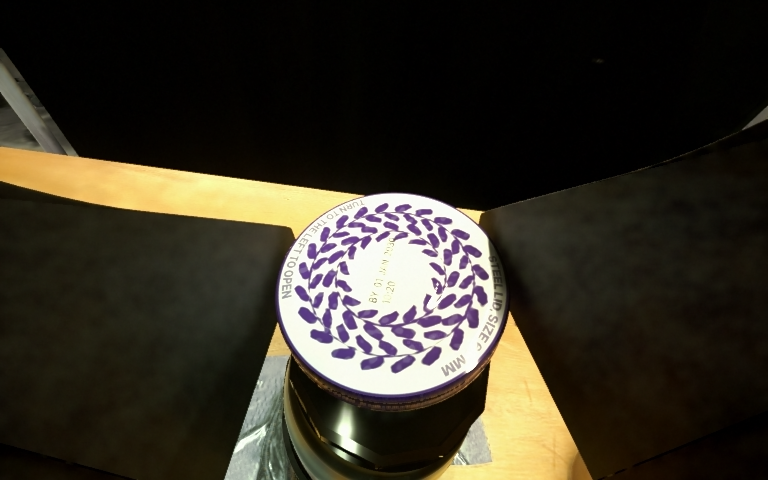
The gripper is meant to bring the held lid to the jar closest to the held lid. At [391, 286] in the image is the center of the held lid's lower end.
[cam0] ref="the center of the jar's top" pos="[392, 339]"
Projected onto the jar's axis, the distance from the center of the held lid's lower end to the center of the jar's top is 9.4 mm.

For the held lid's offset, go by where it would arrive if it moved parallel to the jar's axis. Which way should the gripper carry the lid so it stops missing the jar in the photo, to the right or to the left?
It should carry it to the right.
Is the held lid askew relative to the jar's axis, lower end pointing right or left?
Right
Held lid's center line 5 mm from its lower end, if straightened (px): [393, 276]
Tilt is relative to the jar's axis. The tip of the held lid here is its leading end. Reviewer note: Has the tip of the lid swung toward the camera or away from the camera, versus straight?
The tip has swung 8° away from the camera.
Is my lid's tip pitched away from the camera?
Yes.
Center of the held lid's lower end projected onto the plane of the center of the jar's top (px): [386, 301]
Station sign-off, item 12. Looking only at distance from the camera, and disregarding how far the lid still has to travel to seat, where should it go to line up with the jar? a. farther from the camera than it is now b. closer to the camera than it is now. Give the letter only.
b
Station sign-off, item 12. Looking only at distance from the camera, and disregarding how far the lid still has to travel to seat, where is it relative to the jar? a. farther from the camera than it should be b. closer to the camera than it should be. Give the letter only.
a
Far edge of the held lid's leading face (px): [415, 209]
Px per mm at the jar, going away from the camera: 3.1
